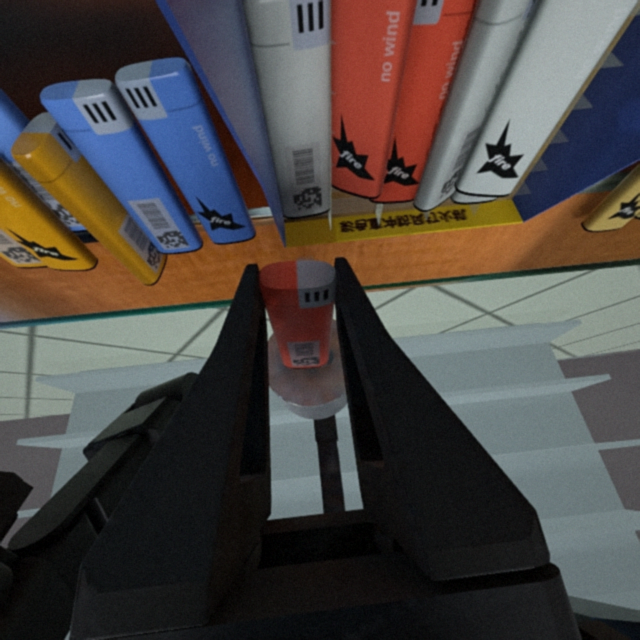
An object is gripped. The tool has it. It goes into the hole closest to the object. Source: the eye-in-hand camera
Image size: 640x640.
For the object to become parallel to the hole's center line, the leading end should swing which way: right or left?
Right
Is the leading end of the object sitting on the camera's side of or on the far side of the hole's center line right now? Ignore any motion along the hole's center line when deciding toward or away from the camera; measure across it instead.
Camera's side
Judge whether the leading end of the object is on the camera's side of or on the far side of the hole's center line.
Camera's side
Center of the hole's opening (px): x=310, y=357
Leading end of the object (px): x=305, y=358
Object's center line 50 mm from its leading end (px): x=301, y=318
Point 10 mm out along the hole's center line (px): x=309, y=351
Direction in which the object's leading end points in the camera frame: [-0.01, 0.44, 0.90]
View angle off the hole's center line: 19.1°
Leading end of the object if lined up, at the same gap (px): x=309, y=354
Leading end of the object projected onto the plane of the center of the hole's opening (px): x=306, y=362
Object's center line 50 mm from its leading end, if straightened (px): x=294, y=319
